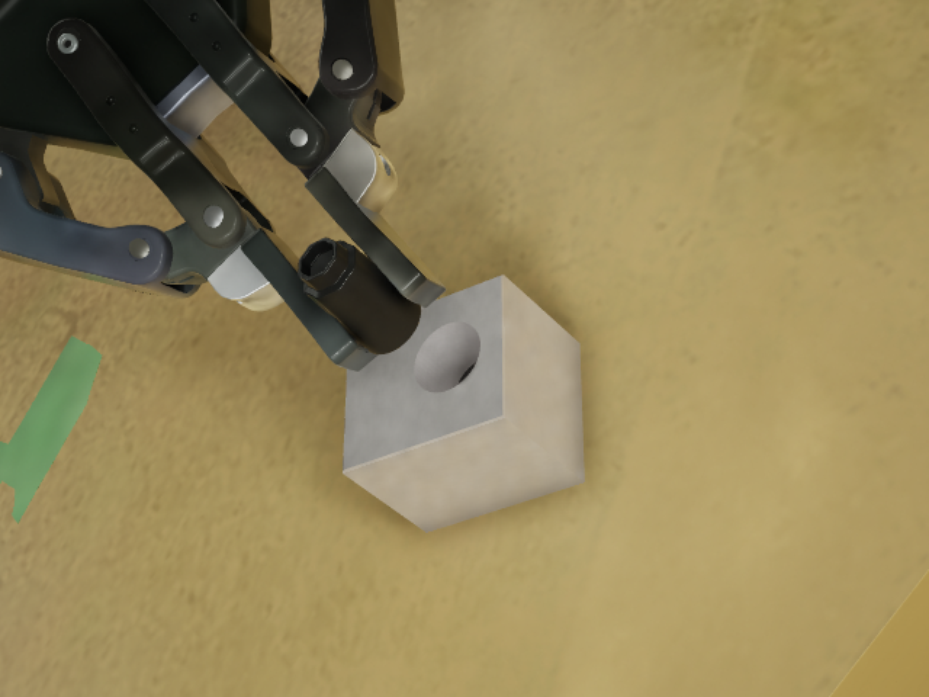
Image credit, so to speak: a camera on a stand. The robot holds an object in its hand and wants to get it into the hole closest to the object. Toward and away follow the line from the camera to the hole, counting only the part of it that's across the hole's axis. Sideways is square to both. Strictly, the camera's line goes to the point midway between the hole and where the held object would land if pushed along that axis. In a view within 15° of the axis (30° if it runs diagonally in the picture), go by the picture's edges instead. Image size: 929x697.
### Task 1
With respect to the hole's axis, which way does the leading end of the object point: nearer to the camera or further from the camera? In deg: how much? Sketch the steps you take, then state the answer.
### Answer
Leading end at (392,324)
20 mm back along its center line: (341,279)
If it were straight, that would be at (341,282)
The difference has a component of 2.7 px further from the camera
At about 2.83 px/mm, that's 2.7 / 2.83 = 1.0 mm
Its rear end leans asin(1.0 / 20) = 3° that way, so its leading end points nearer to the camera
Answer: 3° nearer
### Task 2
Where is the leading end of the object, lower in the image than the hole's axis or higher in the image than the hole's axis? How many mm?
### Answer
2.2 mm lower
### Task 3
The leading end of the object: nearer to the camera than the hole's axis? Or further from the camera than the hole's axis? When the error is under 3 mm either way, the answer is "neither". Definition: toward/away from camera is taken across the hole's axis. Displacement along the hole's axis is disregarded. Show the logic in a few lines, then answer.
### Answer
Leading end at (392,324), hole at (447,357)
Gap along the axis ≈ 20.5 mm
Pushed straight in, it lands at (441,363)
Its miss has a component of 0.2 px further from the camera
Scale that way ≈ 2.86 px/mm
Offset = 0.2 / 2.86 = 0.1 mm
Answer: neither
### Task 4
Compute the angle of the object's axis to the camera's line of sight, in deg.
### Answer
51
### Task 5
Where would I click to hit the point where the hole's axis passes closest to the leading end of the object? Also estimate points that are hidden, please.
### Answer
(398,317)
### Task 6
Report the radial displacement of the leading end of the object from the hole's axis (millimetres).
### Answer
2.2
